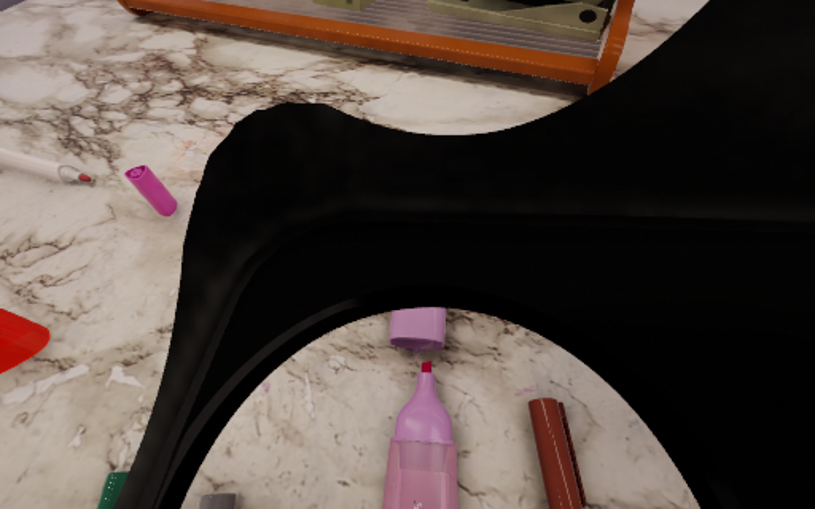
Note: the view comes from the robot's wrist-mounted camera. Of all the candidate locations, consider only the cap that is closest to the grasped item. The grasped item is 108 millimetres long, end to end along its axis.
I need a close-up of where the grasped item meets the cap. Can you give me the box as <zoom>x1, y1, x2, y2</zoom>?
<zoom>360, 310, 520, 470</zoom>
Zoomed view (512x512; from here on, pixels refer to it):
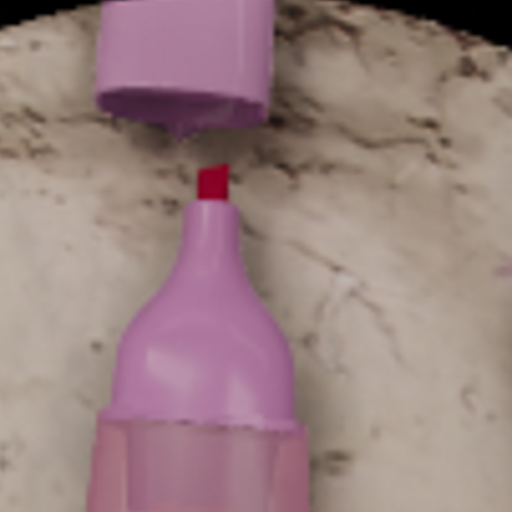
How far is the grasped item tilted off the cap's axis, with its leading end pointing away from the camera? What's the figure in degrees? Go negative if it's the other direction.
1
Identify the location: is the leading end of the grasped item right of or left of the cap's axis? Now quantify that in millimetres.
right, 5 mm
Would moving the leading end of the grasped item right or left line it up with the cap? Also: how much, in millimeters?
left, 5 mm
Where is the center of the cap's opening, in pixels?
[180, 108]
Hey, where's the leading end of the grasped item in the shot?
[214, 162]
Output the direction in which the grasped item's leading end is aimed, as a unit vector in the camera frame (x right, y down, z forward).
[0.08, -0.83, 0.55]
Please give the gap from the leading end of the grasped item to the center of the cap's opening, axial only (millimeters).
6 mm
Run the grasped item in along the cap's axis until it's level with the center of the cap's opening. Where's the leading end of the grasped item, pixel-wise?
[217, 116]
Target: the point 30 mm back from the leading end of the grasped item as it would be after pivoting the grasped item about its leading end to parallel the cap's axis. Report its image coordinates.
[198, 418]
